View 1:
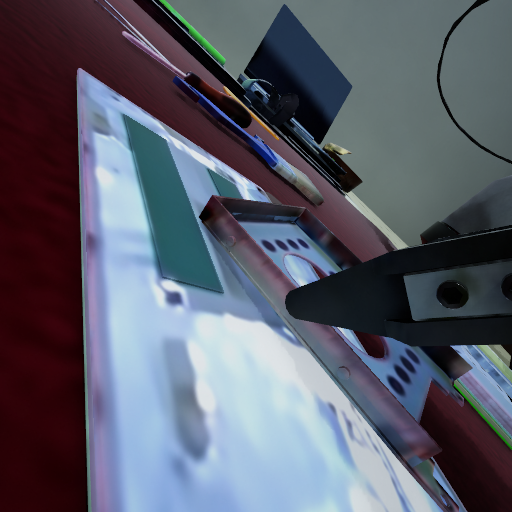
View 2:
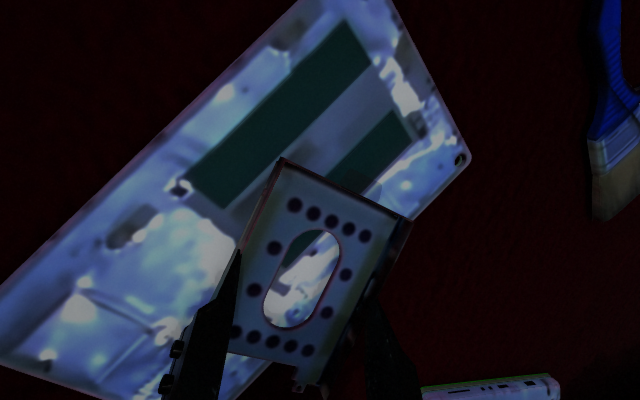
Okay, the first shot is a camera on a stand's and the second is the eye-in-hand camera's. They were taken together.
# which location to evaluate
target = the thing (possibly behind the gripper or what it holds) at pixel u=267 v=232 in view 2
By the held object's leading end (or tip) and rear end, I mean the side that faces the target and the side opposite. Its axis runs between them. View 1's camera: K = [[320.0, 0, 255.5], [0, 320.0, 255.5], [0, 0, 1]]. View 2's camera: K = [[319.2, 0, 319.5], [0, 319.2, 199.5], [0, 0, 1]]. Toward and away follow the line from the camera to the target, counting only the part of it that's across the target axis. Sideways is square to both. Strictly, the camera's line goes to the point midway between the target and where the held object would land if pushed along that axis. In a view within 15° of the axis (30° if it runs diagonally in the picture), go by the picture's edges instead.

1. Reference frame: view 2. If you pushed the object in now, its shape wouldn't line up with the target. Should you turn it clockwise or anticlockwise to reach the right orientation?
Turn it clockwise.

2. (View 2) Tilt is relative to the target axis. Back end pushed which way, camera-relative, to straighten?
Away from the camera.

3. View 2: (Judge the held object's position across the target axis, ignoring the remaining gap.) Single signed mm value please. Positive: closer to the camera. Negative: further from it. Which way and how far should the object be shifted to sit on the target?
30

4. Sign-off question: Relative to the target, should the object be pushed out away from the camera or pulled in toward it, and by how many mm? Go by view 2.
In toward the camera, 30 mm
